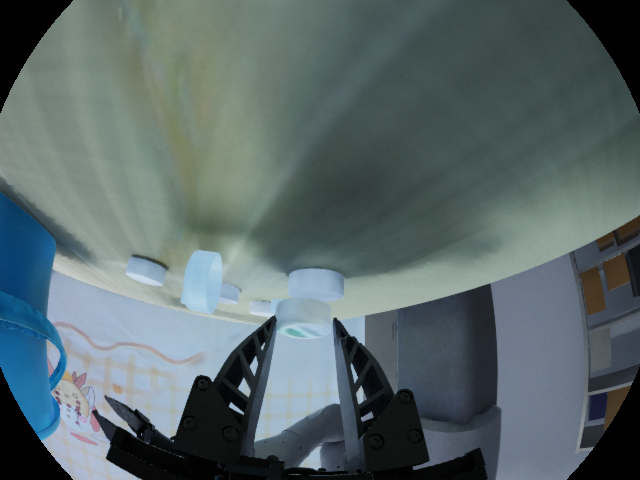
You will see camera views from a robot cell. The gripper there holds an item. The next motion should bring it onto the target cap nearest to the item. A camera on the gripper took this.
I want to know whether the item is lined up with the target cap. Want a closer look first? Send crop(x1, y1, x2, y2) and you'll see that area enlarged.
crop(210, 210, 370, 370)
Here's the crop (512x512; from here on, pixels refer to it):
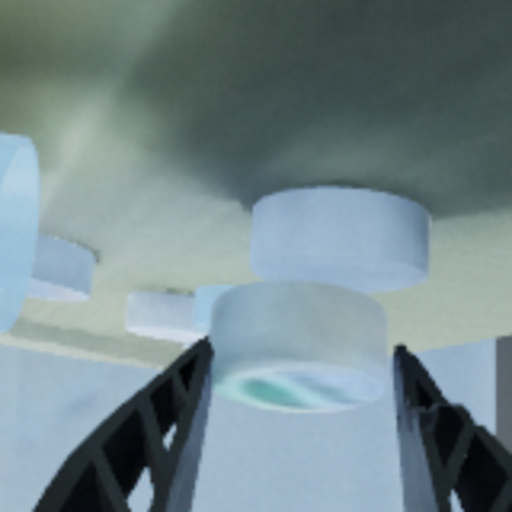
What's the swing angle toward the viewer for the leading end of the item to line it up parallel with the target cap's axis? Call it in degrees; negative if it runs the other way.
14
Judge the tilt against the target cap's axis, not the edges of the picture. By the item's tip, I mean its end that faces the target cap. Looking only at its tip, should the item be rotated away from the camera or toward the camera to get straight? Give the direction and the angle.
Toward the camera, 14°
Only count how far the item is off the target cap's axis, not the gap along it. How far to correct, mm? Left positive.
-6.9 mm
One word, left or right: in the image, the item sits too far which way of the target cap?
left
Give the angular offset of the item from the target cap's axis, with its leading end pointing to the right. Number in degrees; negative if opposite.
-1
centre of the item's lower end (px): [299, 315]
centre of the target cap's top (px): [338, 278]
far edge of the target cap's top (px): [335, 294]
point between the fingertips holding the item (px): [308, 346]
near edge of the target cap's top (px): [342, 258]
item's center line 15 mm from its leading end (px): [295, 391]
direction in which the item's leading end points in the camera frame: [0.02, -0.78, 0.63]
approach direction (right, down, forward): [0.04, -0.90, 0.43]
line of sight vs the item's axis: 68°
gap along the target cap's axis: 7.6 mm
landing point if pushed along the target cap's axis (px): [302, 276]
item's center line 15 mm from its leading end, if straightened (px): [294, 395]
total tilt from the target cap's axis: 14°
